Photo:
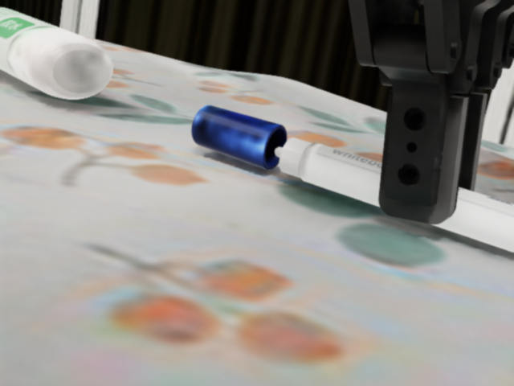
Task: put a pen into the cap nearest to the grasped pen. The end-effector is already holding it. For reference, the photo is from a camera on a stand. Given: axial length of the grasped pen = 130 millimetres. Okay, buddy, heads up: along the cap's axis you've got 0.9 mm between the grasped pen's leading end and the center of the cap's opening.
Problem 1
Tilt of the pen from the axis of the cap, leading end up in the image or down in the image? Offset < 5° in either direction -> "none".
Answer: none
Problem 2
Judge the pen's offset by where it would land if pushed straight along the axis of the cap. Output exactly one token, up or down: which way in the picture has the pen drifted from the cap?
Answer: down
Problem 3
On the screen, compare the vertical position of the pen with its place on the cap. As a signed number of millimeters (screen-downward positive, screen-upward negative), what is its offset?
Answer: +1 mm
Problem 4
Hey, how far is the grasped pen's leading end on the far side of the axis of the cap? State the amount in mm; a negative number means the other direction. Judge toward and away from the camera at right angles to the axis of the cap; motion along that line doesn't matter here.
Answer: -1
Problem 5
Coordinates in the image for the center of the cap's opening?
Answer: (275, 147)
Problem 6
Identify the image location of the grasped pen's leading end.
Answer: (275, 150)
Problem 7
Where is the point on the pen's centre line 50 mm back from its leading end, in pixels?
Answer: (410, 194)
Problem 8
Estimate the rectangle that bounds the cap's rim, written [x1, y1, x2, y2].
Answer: [265, 128, 285, 166]
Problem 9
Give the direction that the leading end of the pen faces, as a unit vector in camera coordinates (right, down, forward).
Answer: [-0.84, -0.30, 0.45]
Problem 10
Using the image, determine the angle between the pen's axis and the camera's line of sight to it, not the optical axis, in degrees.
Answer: 64°
